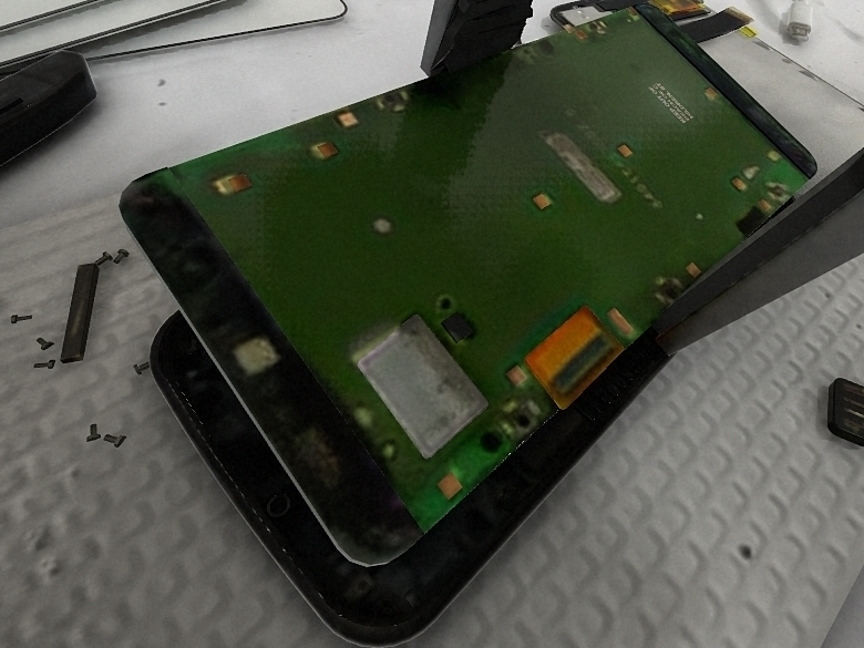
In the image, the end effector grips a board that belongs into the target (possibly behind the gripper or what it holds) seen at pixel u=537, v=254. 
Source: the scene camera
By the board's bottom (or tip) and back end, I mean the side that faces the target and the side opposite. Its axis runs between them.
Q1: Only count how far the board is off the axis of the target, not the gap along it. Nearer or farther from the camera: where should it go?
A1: nearer
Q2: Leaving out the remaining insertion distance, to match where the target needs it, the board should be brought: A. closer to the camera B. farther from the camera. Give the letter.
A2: A
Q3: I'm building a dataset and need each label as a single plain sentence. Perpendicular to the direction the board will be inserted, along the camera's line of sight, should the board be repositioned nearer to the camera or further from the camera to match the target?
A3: It should be repositioned nearer to the camera.
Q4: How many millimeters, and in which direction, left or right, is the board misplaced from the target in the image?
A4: 1.4 mm, right
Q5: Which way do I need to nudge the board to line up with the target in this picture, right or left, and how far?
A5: Left, 1.4 mm
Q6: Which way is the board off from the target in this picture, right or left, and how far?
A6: Right, 1.4 mm
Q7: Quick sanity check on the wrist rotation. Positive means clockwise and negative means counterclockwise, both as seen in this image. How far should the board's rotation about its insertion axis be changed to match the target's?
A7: -2°
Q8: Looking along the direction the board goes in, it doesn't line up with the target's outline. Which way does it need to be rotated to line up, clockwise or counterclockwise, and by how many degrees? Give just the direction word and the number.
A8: counterclockwise 2
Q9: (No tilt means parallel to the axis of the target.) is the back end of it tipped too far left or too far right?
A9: right
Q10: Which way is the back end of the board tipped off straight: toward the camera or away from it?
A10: The back end is tipped toward the camera.
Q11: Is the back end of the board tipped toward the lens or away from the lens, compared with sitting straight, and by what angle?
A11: Toward the lens, 8°
